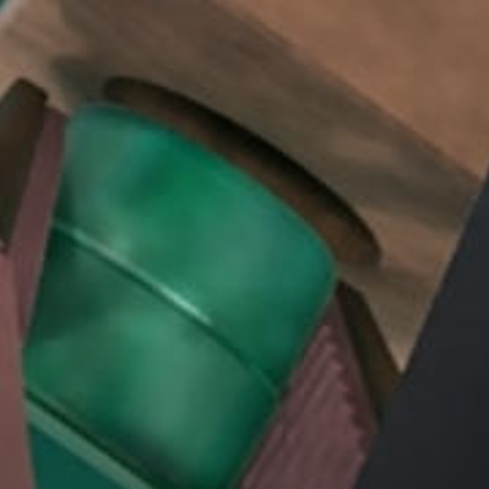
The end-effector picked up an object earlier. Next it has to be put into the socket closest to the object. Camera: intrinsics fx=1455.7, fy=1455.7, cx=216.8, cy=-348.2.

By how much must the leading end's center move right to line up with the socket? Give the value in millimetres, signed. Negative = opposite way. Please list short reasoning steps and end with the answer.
Leading end at [207, 187], socket at [237, 172]
Gap along the axis ≈ 3.0 mm
Pushed straight in, it lands at [222, 162]
Its miss has a component of 18.3 px left
Scale that way ≈ 9.77 px/mm
Offset = 18.3 / 9.77 = 1.9 mm
Final answer: +1.9

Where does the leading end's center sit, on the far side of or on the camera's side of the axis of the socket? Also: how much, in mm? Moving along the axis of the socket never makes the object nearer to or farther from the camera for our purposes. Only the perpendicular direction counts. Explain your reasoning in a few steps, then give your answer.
Leading end at [207, 187], socket at [237, 172]
Gap along the axis ≈ 3.0 mm
Pushed straight in, it lands at [222, 162]
Its miss has a component of 0.7 px towards the camera
Scale that way ≈ 2.37 px/mm
Offset = 0.7 / 2.37 = 0.3 mm
Final answer: 0.3 mm to the camera's side

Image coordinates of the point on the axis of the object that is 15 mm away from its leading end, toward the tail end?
[129, 322]

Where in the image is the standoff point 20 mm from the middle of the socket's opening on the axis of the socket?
[135, 354]

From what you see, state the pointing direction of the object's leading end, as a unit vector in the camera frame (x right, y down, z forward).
[0.51, -0.71, 0.49]
